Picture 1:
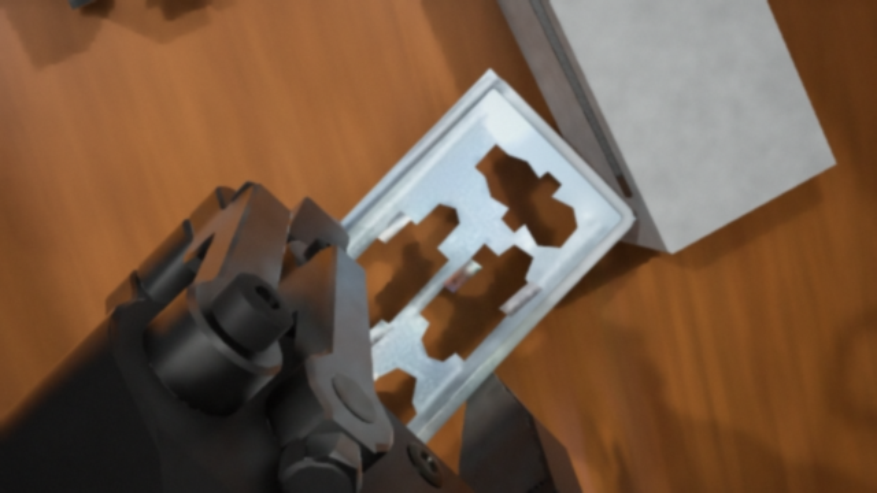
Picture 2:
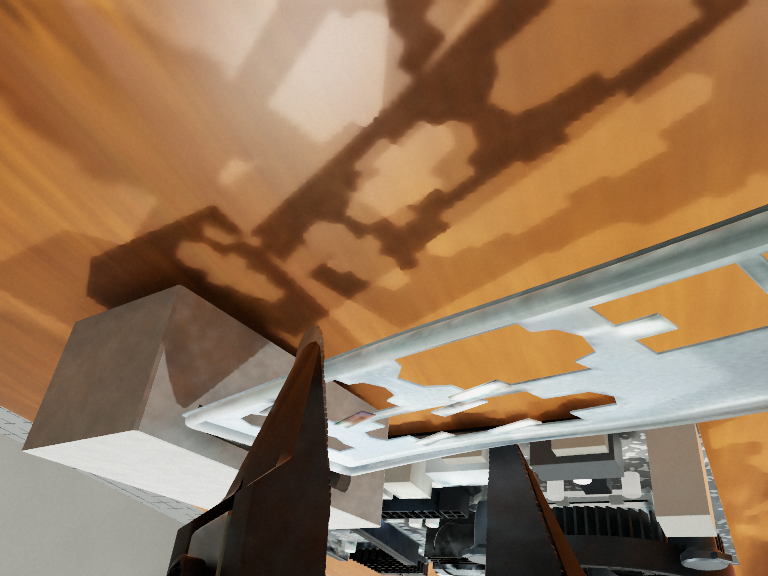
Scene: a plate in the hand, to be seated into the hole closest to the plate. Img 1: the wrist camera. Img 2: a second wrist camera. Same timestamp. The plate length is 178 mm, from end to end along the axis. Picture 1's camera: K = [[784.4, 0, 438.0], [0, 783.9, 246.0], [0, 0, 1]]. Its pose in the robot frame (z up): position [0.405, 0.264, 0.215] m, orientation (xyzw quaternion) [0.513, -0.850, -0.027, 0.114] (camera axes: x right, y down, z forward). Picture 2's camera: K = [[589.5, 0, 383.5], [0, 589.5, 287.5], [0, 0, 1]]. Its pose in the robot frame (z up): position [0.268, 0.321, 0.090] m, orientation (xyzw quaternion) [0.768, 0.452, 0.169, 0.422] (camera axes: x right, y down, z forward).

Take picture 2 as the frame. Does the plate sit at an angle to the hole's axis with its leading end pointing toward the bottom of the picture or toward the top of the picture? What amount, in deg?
down, 3 degrees
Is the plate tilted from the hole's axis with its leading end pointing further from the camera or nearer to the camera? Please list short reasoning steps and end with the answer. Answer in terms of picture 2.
If it were straight, the plate would be seen about 47° from end-on
It's seen about 30° from end-on
Its back end leans 47 - 30 = 17° nearer to the camera, so its leading end points further from the camera
So: further
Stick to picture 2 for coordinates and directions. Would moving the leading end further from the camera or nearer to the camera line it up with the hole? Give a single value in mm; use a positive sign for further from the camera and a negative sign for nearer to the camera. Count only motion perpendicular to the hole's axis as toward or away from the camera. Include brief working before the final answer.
Picture 2: leading end at (272, 449), hole at (283, 454)
Picture 1: leading end at (568, 142), hole at (572, 77)
Let g be the gap along the axis, d the offset away from picture 2's camera, and s the offset downward in picture 2
s ≈ -1.9 mm
In picture 2 it looks -2.5 mm out along the axis: 0.74 g + 0.67 d = -2.5
In picture 1 it looks 13.1 mm across the axis (down is positive): -0.94 d - 0.34 s = 13.1
Solving: g = 8.6 mm, d = -13.2 mm
So: 13.2
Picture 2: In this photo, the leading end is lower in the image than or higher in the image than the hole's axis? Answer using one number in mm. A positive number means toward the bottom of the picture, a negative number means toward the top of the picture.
-1.9
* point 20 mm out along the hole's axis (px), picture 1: (498, 116)
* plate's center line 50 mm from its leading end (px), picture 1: (421, 296)
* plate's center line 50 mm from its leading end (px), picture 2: (399, 418)
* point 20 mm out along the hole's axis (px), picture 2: (340, 447)
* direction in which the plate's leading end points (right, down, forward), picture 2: [-0.63, 0.31, 0.71]
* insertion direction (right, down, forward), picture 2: [-0.84, 0.24, 0.49]
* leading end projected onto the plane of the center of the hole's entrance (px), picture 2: (248, 452)
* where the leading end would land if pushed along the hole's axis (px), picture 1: (600, 125)
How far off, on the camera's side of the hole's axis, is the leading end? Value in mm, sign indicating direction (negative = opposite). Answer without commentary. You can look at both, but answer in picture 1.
2.2
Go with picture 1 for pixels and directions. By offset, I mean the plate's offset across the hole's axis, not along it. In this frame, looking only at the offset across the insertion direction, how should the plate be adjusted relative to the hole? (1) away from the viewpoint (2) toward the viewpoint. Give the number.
1
